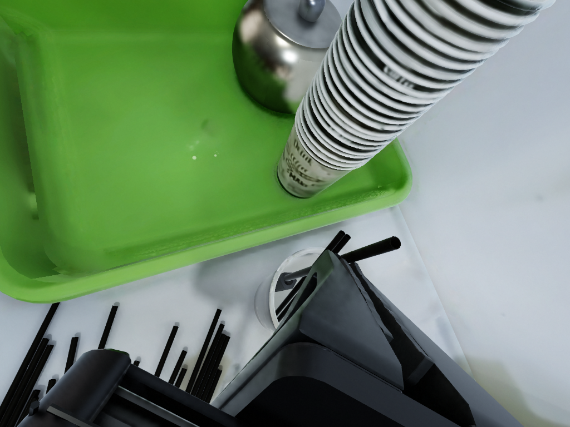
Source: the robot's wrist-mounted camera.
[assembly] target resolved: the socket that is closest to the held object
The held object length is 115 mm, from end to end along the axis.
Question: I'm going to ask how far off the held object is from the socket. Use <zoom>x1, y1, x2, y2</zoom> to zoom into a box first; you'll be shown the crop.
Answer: <zoom>230, 250, 330, 350</zoom>
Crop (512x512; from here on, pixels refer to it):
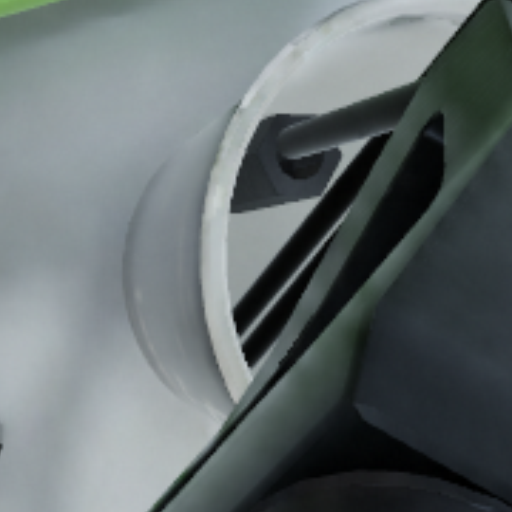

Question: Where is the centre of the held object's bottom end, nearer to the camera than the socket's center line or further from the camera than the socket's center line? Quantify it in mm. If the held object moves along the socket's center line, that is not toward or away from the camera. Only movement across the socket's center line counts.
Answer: 8.9 mm nearer

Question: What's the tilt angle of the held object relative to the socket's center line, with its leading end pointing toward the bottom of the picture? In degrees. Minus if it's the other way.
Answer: 0
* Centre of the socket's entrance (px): (300, 154)
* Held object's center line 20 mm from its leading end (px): (340, 126)
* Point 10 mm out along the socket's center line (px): (321, 148)
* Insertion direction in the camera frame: [-0.30, 0.31, 0.90]
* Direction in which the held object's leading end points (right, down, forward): [-0.29, 0.30, 0.91]
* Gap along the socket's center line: 24.3 mm
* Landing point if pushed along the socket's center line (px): (242, 159)
